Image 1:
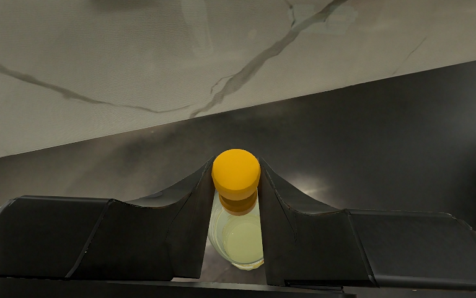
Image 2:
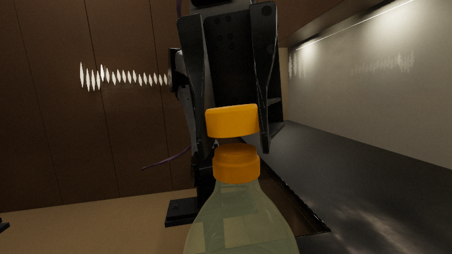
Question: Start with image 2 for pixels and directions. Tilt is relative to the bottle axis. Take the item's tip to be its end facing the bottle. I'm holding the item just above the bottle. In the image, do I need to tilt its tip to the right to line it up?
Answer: No
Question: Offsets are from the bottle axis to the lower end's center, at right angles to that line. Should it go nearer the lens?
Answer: No
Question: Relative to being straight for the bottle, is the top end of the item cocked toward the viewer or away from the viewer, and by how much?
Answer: Away from the viewer, 3°
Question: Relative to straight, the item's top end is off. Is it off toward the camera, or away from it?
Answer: away
